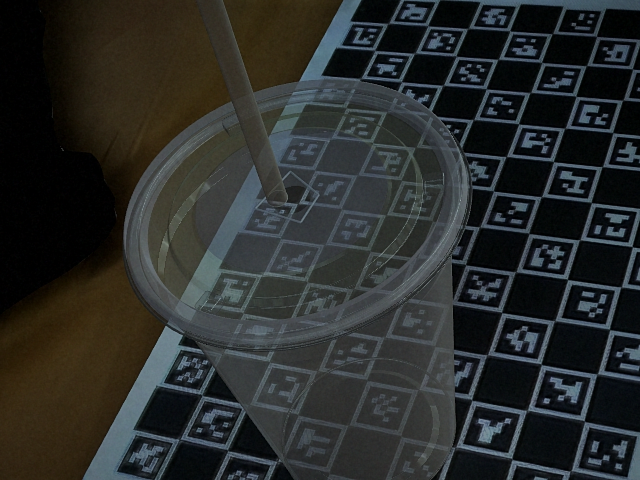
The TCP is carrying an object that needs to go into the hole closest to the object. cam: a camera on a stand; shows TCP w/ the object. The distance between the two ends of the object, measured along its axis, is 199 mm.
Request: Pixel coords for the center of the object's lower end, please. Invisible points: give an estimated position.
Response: [277, 198]

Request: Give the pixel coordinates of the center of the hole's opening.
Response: [286, 196]

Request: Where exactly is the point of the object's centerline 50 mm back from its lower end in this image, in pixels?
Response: [236, 79]

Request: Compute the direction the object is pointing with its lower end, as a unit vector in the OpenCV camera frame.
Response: [0.17, 0.56, 0.81]

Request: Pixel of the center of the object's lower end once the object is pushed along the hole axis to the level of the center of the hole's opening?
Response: [280, 208]

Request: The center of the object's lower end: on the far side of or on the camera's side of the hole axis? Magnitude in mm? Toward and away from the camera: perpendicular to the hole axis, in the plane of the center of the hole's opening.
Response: camera's side, 3.9 mm

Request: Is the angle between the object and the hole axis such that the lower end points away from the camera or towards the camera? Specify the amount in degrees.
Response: away, 7.3°
